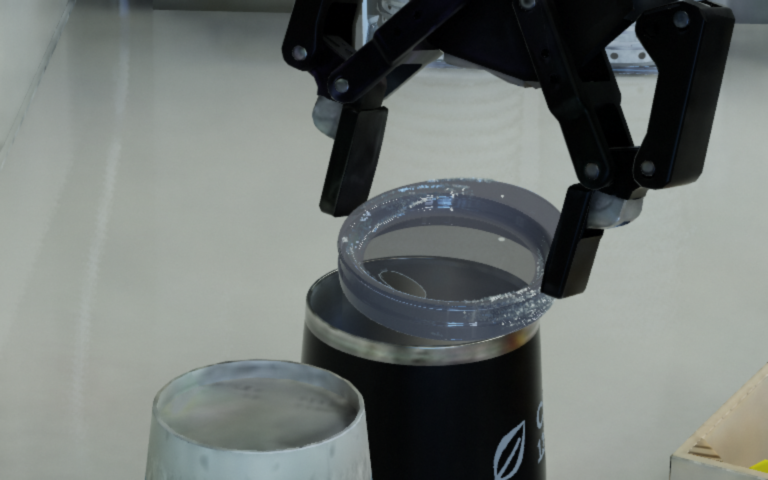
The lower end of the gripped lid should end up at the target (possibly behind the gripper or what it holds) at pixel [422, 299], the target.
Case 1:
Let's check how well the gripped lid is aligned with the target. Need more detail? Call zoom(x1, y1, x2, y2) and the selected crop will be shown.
zoom(200, 10, 670, 480)
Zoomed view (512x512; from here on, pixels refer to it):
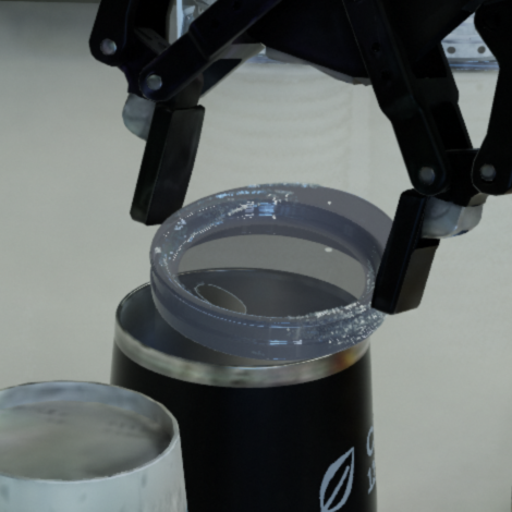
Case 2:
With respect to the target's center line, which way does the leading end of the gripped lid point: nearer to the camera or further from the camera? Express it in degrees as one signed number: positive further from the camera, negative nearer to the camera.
10
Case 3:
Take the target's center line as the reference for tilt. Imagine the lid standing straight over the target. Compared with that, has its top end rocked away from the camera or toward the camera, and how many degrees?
Toward the camera, 10 degrees.
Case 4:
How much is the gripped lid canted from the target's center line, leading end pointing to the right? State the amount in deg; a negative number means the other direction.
-1
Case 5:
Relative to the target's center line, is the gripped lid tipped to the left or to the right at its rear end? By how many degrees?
right, 1 deg
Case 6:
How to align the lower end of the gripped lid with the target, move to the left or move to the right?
left
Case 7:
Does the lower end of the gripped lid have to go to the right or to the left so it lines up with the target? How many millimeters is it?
left, 9 mm
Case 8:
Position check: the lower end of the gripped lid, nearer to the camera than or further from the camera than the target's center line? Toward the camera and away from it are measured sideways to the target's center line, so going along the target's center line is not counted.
nearer
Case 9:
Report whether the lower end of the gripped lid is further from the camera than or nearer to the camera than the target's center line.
nearer
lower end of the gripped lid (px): (272, 295)
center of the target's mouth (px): (242, 315)
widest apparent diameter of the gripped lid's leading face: 238 px
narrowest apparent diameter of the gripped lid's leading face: 129 px
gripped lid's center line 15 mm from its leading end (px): (274, 254)
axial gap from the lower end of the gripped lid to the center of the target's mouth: 9 mm
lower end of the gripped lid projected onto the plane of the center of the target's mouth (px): (271, 321)
